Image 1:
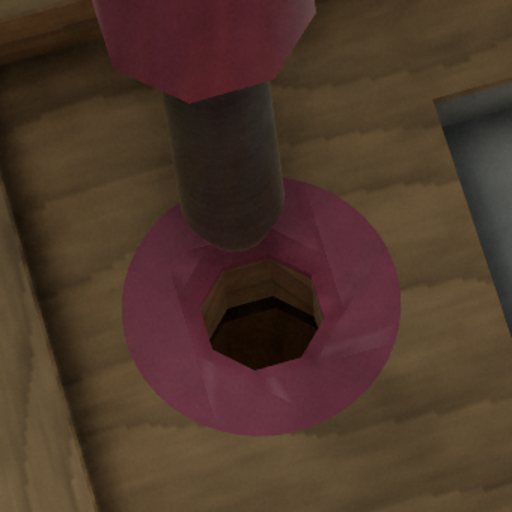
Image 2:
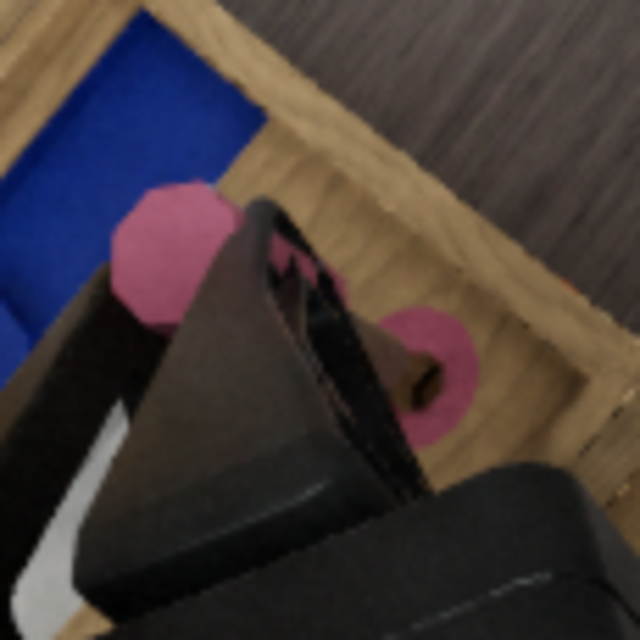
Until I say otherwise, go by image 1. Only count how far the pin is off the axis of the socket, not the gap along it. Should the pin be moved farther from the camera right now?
No

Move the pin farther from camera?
No

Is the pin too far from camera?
Yes

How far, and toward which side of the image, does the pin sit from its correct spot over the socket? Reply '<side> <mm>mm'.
left 1mm

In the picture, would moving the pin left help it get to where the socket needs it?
No

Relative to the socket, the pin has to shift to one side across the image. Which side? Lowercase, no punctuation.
right

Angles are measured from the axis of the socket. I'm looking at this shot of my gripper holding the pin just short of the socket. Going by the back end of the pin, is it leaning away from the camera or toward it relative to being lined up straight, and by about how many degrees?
Away from the camera, 6°
